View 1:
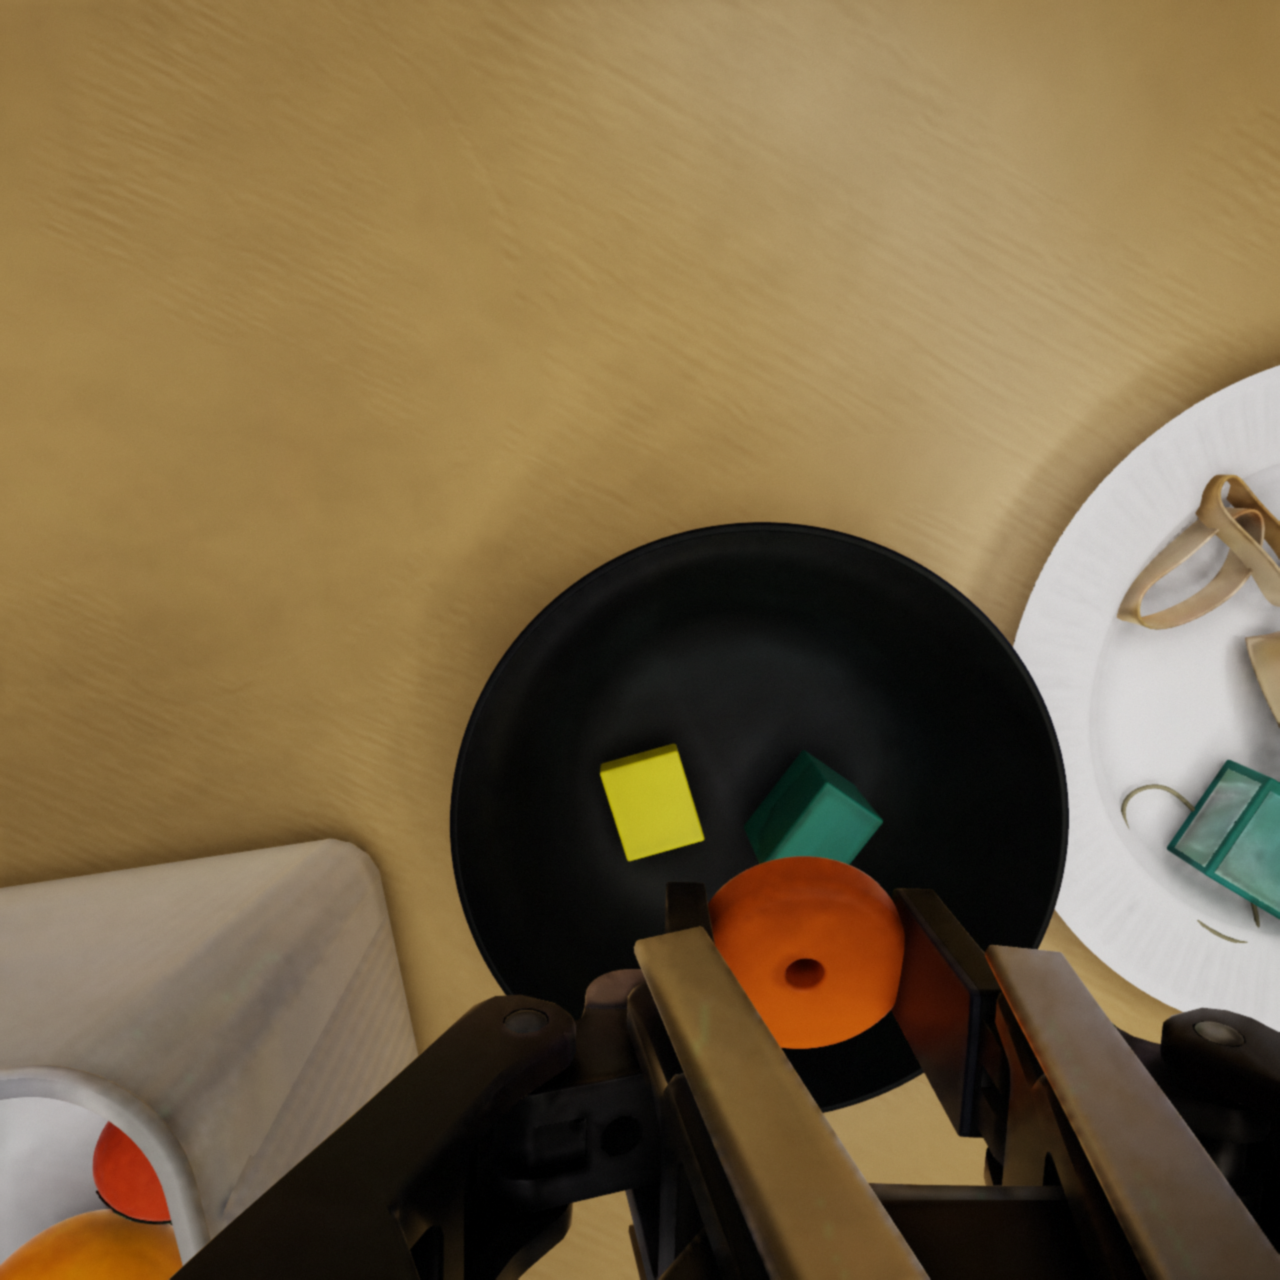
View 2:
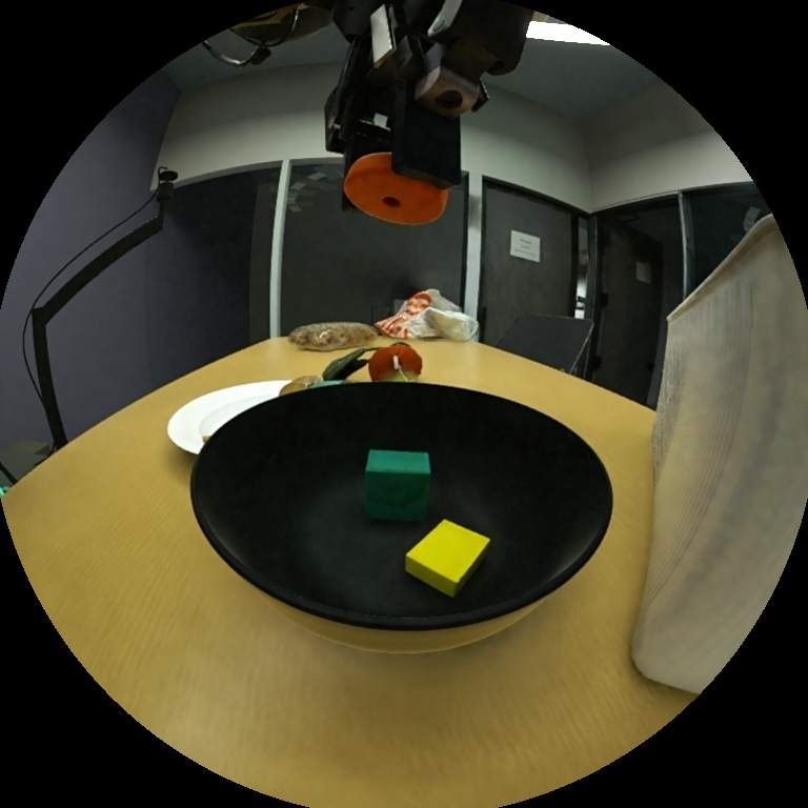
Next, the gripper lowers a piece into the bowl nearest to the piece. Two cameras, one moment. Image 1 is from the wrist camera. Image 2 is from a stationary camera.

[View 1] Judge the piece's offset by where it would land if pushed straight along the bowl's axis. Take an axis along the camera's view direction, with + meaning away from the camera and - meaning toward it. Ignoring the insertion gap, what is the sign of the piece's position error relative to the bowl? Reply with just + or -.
-

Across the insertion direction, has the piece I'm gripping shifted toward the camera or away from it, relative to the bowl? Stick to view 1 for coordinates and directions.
It has shifted toward the camera.

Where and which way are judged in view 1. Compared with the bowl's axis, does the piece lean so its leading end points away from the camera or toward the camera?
Toward
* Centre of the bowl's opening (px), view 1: (757, 834)
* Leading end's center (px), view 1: (796, 934)
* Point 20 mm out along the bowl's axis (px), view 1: (765, 860)
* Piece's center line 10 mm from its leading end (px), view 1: (805, 975)
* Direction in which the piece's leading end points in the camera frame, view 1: [0.01, -0.40, 0.92]
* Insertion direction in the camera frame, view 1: [0.02, -0.12, 0.99]
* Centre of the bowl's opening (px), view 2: (404, 430)
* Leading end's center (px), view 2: (391, 202)
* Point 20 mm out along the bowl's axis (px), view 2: (406, 384)
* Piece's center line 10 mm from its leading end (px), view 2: (399, 181)
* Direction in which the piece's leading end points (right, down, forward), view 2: [-0.27, 0.95, 0.15]
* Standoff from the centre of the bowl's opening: 8.91 cm
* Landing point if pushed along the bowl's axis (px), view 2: (383, 439)
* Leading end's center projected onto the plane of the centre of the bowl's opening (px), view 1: (747, 791)

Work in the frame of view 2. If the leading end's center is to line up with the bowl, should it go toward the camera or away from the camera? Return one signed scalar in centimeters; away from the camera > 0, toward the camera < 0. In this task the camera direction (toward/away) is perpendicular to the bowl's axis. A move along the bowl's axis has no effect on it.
0.90

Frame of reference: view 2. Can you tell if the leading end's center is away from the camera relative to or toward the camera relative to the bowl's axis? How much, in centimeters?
Toward, 0.90 cm
